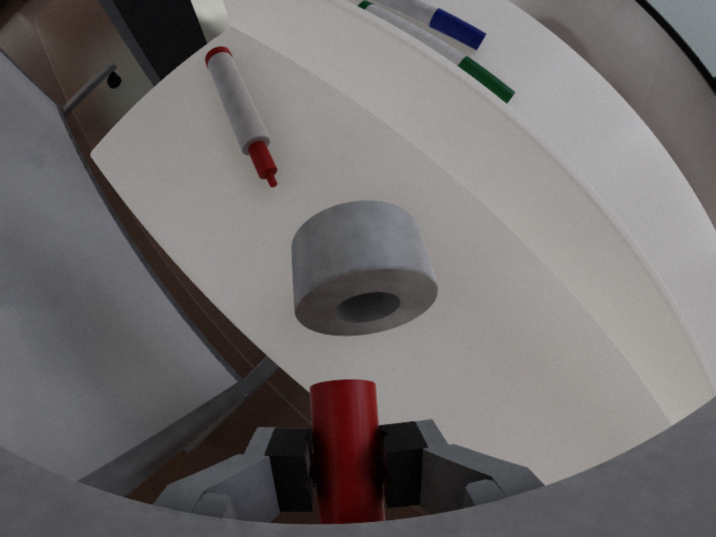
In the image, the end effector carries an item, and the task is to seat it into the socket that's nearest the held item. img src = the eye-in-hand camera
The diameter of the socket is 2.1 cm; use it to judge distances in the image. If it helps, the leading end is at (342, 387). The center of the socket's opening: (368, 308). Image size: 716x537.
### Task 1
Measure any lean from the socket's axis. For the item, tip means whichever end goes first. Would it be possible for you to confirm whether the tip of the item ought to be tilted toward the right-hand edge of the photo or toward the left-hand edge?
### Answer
It ought to be tilted toward the left-hand edge.

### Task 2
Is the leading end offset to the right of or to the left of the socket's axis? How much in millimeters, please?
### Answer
left, 11 mm

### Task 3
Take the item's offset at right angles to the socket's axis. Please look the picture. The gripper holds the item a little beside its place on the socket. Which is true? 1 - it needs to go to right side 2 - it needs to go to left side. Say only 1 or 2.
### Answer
1

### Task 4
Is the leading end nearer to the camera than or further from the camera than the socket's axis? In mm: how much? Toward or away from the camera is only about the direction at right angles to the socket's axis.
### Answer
nearer, 1 mm
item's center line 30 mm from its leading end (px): (350, 491)
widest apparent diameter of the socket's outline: 66 px
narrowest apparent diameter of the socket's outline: 28 px
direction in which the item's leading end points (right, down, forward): [-0.07, -0.84, 0.54]
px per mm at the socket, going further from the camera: 1.4
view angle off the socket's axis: 64.7 degrees
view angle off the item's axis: 77.7 degrees
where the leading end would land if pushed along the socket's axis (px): (332, 312)
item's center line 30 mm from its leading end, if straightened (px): (358, 490)
